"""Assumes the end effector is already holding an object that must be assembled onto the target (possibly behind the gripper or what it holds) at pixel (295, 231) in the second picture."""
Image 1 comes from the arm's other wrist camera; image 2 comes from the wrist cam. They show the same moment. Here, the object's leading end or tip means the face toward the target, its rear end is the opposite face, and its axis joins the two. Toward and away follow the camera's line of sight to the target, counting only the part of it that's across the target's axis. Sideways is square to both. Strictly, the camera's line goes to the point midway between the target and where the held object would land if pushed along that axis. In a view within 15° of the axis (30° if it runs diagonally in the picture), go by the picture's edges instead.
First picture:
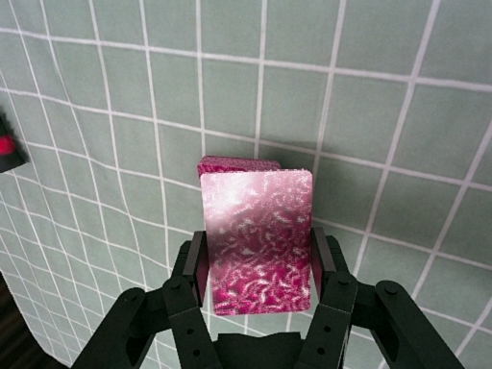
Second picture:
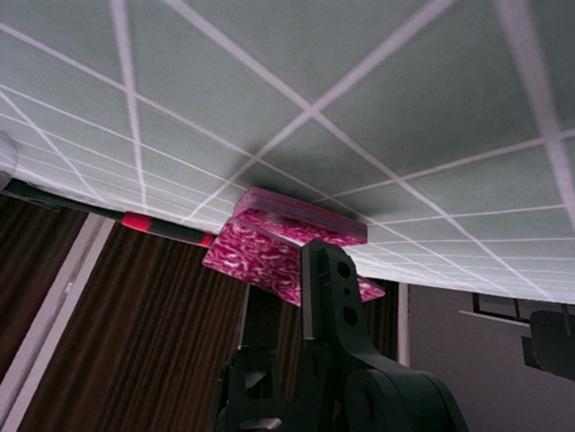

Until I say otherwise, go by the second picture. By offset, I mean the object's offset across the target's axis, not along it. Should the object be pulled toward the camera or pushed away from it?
pushed

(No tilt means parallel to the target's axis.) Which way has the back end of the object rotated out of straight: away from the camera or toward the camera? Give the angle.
Toward the camera, 24.3°

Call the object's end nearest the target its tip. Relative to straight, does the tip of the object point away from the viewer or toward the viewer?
away
